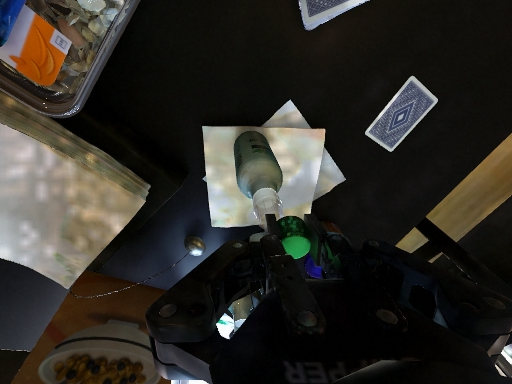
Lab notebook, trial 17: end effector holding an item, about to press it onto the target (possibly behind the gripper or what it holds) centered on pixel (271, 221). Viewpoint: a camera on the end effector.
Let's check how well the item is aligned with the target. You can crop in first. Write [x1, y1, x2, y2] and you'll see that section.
[230, 180, 330, 280]
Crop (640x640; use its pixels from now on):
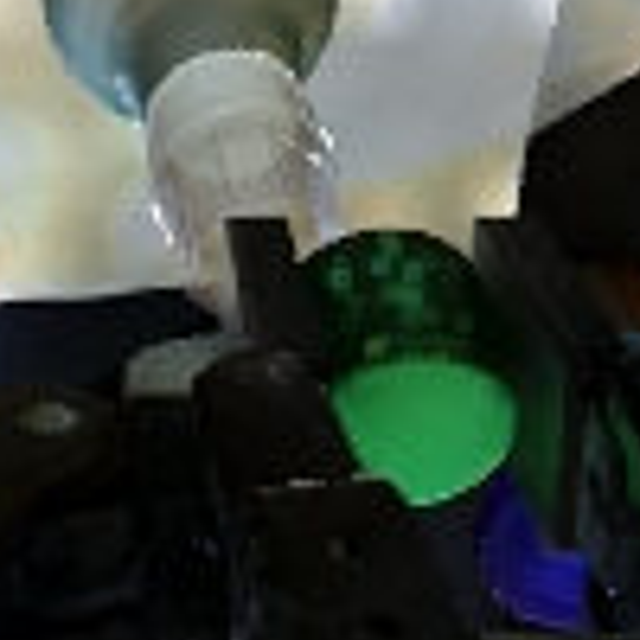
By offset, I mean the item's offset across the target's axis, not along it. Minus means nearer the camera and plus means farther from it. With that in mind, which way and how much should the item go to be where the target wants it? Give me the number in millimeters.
-4.2 mm
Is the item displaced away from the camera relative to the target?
Yes
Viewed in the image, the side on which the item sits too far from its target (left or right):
Right
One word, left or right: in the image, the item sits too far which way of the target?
right
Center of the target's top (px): (268, 263)
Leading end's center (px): (376, 310)
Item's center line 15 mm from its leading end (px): (401, 402)
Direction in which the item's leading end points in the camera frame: [-0.06, -0.53, 0.85]
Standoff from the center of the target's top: 8.7 mm
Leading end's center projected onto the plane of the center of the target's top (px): (359, 262)
